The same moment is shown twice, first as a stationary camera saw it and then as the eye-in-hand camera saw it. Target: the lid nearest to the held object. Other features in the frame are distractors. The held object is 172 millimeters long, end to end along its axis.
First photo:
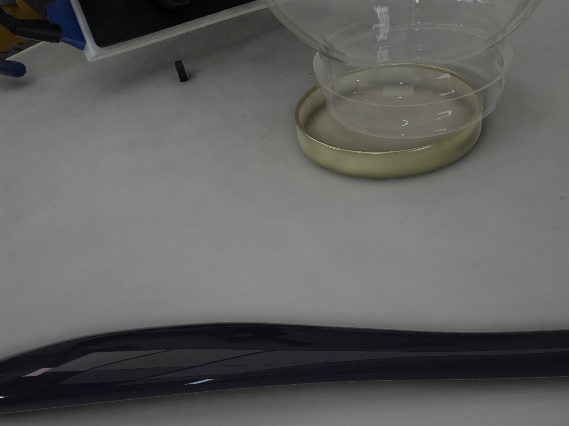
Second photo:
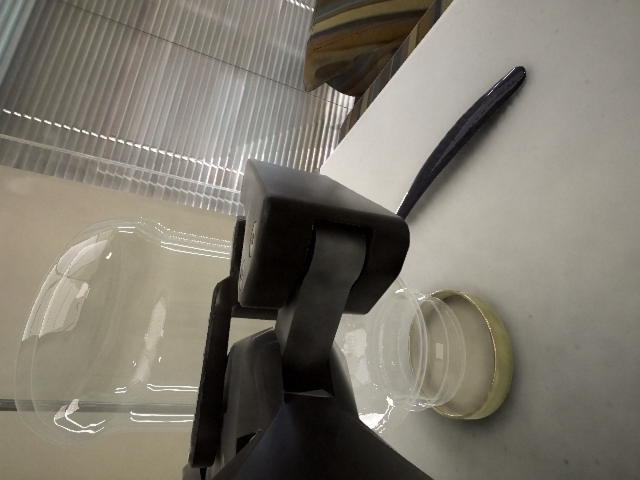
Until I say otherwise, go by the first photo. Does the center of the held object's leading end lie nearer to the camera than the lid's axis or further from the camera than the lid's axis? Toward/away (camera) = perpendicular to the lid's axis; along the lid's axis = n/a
nearer
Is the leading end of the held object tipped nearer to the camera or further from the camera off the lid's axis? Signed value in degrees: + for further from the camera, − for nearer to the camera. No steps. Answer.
-1
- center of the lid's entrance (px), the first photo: (385, 102)
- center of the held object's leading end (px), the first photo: (410, 95)
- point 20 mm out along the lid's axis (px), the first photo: (383, 49)
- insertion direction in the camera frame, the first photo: [0.15, 0.78, 0.61]
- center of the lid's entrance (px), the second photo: (444, 349)
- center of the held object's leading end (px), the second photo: (427, 347)
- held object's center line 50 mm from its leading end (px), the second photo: (348, 339)
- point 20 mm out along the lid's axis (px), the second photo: (413, 346)
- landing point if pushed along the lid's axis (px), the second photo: (432, 348)
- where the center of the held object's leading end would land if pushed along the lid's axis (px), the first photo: (410, 105)
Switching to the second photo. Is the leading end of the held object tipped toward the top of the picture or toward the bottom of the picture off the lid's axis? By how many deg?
up, 1 deg
